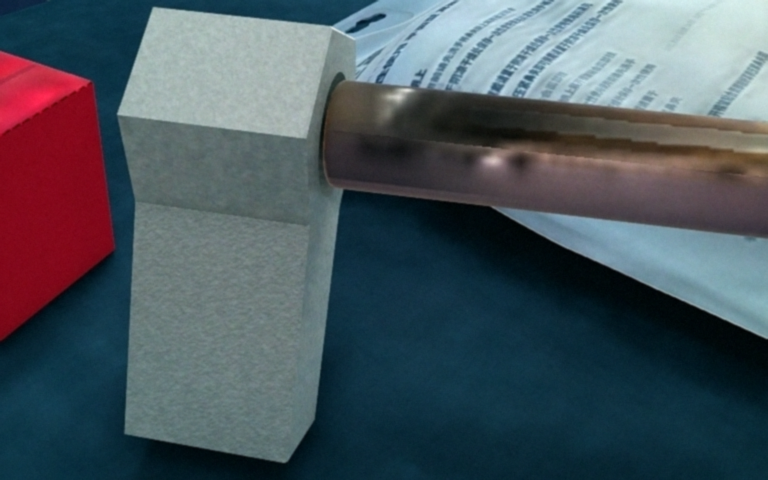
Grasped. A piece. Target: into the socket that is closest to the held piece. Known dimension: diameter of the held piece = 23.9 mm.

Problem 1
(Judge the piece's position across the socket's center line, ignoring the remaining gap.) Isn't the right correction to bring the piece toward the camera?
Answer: No

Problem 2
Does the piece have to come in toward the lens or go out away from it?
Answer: out

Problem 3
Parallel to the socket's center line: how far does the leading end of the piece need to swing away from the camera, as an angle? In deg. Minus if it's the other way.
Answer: 0

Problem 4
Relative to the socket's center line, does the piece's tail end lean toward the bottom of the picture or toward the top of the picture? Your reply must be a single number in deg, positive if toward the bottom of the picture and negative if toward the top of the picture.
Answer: -1

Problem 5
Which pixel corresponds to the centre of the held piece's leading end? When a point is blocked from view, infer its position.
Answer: [334, 133]

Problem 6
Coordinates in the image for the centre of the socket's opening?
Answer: [334, 135]

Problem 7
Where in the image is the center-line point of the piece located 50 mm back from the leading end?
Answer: [560, 158]

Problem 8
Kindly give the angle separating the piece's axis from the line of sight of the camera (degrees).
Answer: 78°

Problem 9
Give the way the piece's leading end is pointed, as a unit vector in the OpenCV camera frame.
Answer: [-0.98, -0.12, 0.13]

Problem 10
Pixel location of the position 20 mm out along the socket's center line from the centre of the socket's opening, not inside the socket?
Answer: [421, 146]

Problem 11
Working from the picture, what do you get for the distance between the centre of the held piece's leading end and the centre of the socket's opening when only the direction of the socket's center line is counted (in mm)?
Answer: 0 mm

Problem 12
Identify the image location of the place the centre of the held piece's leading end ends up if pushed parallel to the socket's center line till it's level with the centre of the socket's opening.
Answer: [332, 133]
